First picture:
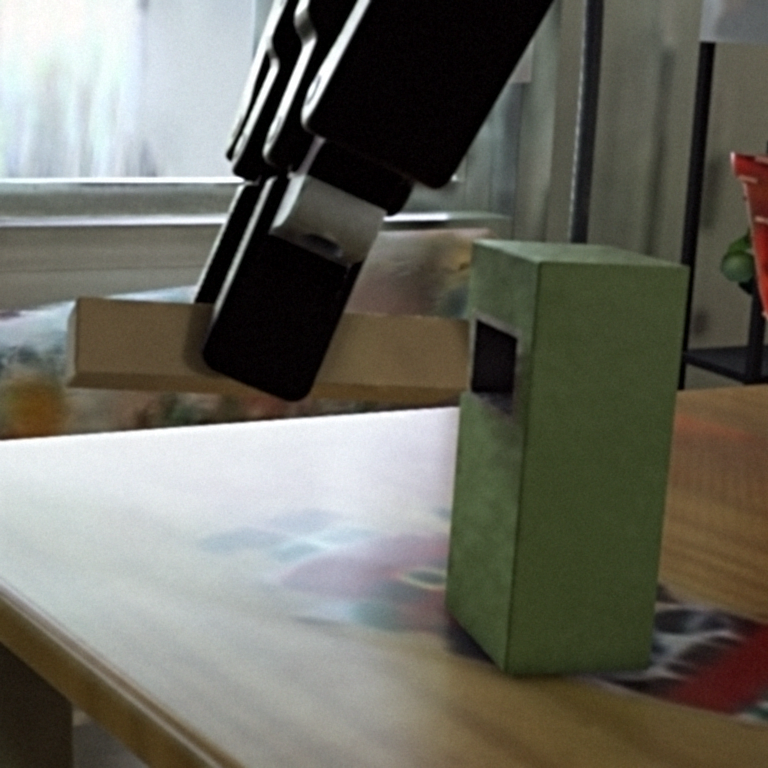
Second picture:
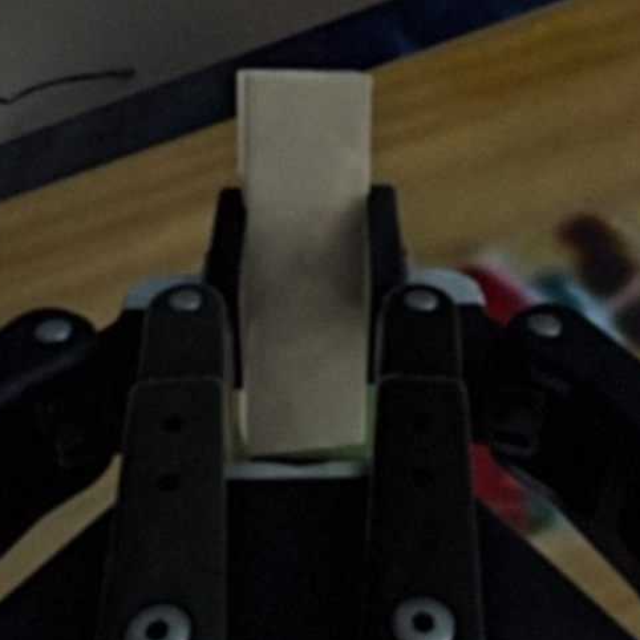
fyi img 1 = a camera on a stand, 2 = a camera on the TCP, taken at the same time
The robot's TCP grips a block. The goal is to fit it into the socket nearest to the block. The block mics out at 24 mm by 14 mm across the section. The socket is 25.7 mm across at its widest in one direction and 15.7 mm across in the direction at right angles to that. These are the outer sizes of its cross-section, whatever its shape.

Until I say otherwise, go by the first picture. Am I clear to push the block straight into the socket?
Not yet. Twist the block 18 degrees clockwise, as seen from its tail end. Then guide it straight in.
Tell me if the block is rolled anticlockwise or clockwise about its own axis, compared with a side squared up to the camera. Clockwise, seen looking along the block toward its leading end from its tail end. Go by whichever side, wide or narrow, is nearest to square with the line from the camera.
anticlockwise
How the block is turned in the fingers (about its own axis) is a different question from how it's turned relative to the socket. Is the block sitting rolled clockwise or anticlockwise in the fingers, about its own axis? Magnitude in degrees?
11 degrees anticlockwise
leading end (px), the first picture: [451, 363]
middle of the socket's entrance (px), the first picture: [493, 365]
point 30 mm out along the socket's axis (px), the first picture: [349, 362]
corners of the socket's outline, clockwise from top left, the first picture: [476, 318], [518, 337], [511, 417], [470, 391]
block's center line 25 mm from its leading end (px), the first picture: [330, 356]
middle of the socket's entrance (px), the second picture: [302, 475]
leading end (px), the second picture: [301, 435]
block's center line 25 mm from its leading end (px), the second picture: [301, 320]
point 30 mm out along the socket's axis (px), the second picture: [303, 337]
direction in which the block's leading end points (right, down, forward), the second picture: [-0.02, 0.99, 0.17]
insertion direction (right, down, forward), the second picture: [-0.01, 0.99, 0.14]
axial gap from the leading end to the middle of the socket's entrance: 9.0 mm
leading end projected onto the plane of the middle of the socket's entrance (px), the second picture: [301, 476]
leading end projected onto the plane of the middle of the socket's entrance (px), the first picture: [493, 364]
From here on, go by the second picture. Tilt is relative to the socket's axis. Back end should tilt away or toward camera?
away
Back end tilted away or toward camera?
toward
